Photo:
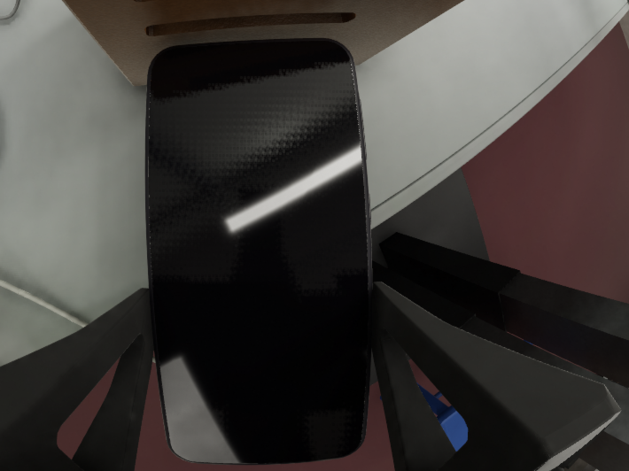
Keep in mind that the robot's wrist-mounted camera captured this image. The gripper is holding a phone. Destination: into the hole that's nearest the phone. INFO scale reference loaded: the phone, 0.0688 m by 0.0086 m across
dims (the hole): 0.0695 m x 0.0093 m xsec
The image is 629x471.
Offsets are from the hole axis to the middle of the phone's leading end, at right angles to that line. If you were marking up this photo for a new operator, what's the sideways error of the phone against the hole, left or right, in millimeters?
Left, 2.8 mm

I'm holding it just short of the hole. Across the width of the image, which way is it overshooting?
To the left.

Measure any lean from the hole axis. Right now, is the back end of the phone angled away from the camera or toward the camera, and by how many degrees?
Toward the camera, 9 degrees

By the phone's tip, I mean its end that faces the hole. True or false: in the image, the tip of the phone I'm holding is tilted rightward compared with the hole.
True

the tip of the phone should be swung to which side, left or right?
left

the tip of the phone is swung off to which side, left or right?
right

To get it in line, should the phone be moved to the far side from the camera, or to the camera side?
To the camera side, 7.1 mm.

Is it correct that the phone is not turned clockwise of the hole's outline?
Yes

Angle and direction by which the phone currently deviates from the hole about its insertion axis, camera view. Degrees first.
9° counterclockwise

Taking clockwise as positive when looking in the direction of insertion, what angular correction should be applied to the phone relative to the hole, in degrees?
9°
